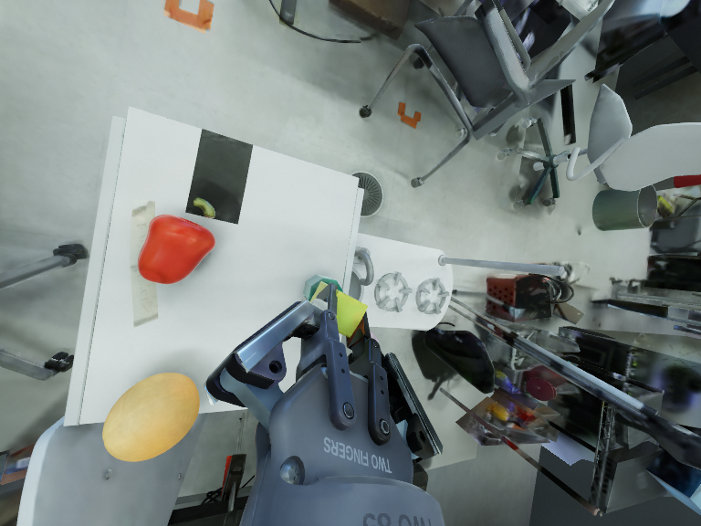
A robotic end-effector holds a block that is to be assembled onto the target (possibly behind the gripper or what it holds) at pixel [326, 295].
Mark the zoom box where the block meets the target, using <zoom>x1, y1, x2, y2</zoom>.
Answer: <zoom>290, 250, 390, 350</zoom>
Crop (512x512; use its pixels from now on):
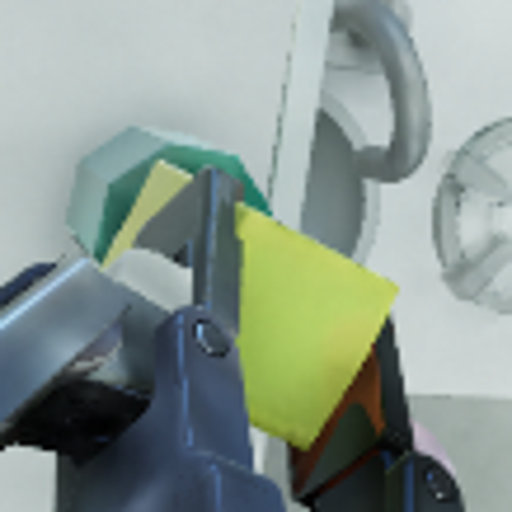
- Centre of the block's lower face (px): (185, 256)
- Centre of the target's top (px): (186, 233)
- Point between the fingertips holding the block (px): (269, 257)
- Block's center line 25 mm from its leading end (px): (220, 284)
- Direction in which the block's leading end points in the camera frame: [-0.36, -0.05, 0.93]

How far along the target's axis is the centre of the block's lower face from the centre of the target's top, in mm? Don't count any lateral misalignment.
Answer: Unclear at this size: roughly 0 to 24 mm. A closer look would settle it.
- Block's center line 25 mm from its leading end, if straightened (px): (220, 284)
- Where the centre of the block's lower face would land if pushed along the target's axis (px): (174, 246)

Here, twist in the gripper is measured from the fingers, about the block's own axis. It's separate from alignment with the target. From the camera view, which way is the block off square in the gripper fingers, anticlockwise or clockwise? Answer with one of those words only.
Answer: anticlockwise

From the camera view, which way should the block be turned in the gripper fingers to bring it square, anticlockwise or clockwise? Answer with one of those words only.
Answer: clockwise

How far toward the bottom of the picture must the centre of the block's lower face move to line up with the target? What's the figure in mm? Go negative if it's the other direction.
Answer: -2.6

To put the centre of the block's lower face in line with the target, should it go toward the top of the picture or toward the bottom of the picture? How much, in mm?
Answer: 2.6 mm up

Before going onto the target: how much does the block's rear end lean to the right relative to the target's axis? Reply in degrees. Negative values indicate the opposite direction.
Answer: 0
